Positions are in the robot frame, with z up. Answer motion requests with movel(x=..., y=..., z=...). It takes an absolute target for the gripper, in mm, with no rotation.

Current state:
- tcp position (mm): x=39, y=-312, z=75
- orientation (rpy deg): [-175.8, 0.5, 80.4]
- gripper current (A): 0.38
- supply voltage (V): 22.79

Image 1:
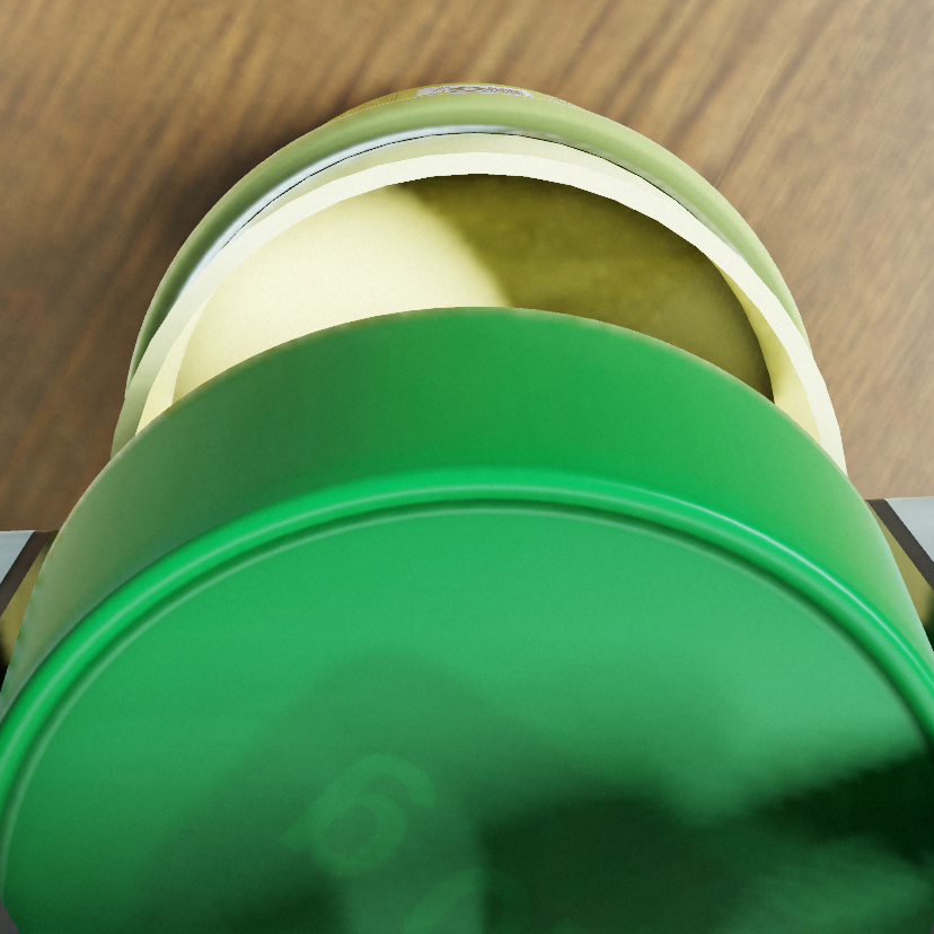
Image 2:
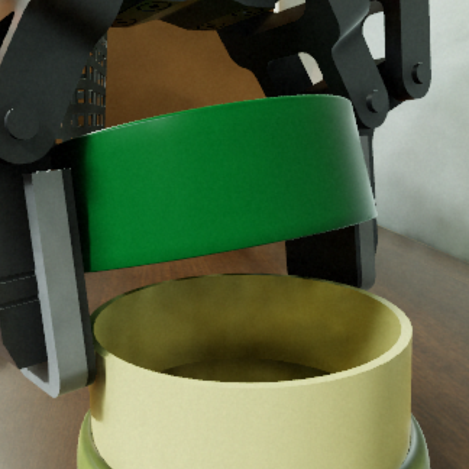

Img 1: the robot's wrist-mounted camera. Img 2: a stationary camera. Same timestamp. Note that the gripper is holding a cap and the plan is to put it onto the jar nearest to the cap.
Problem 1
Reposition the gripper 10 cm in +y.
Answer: movel(x=39, y=-212, z=75)
